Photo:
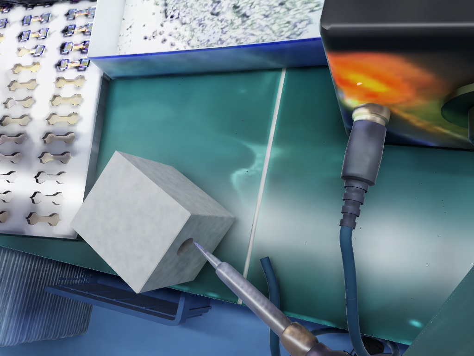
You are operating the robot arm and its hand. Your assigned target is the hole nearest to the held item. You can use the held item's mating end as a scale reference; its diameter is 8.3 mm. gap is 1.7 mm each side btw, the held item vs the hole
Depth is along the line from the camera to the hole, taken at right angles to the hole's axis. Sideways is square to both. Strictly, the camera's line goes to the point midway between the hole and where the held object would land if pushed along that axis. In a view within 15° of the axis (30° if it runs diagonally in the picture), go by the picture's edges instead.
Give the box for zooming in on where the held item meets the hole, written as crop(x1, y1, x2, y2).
crop(150, 190, 250, 290)
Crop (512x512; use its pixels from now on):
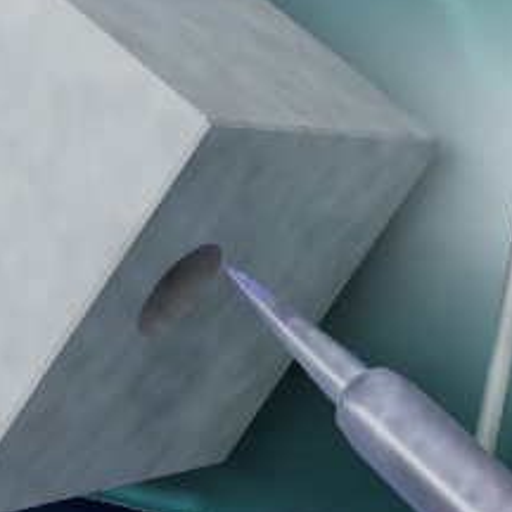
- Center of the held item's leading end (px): (224, 264)
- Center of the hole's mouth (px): (180, 289)
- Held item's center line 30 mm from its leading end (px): (419, 450)
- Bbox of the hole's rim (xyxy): [138, 243, 221, 335]
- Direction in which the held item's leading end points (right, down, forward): [-0.67, -0.48, 0.57]
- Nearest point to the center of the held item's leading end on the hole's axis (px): (193, 301)
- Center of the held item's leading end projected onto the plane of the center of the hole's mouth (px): (211, 253)

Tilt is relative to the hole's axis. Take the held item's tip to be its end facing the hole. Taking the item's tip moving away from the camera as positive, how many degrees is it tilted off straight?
12.3°

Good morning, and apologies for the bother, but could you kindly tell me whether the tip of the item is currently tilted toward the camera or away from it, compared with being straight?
Away
